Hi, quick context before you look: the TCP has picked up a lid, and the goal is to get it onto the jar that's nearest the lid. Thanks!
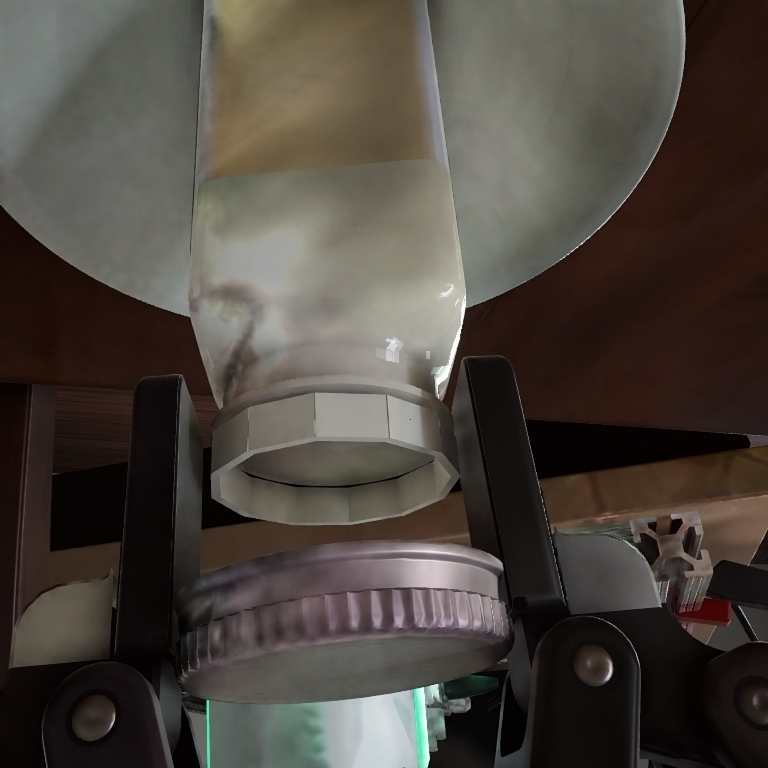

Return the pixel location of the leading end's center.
[341, 594]

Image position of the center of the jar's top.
[335, 487]

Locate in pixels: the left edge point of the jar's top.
[209, 492]

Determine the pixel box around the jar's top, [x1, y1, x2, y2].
[209, 436, 458, 525]

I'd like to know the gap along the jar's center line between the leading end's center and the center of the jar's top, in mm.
18.6 mm

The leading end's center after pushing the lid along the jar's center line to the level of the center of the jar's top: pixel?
[336, 465]

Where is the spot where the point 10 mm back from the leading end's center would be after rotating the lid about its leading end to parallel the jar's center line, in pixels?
[344, 673]

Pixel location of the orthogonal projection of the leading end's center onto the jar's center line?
[340, 609]

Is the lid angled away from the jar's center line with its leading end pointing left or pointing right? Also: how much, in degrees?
left, 3.2 deg

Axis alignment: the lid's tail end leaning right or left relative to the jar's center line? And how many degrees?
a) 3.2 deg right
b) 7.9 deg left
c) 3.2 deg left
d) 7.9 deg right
a

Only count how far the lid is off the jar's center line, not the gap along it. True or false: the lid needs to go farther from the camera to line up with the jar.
True

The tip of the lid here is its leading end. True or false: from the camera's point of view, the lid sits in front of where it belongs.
True

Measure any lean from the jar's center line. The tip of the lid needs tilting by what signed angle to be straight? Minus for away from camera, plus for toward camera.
+2.1°

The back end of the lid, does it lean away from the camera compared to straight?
No

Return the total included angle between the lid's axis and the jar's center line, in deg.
3.8 deg
